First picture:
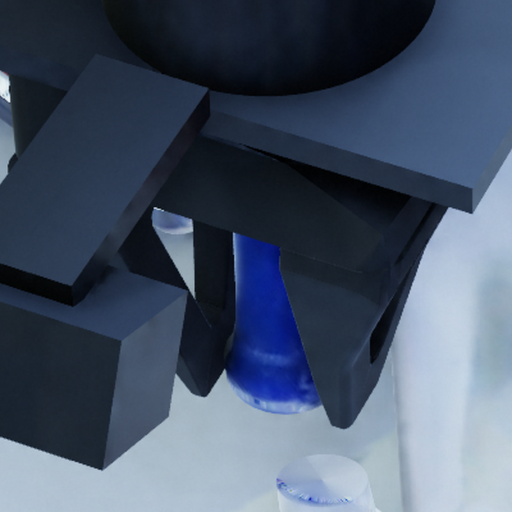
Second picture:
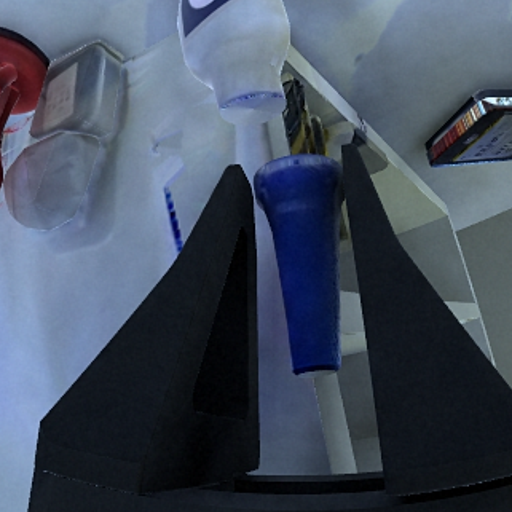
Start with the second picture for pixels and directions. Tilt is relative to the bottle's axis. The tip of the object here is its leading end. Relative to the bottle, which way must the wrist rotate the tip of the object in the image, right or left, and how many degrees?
Left, 4 degrees
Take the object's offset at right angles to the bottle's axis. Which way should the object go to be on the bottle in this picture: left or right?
left
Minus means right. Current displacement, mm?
-8.6 mm
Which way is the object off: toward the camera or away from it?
Away from the camera, 3.2 mm.
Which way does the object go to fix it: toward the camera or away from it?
Toward the camera, 3.2 mm.
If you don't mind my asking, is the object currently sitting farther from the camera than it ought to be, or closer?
farther
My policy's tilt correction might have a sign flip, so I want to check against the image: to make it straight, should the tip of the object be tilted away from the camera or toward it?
The tip should be tilted toward the camera.
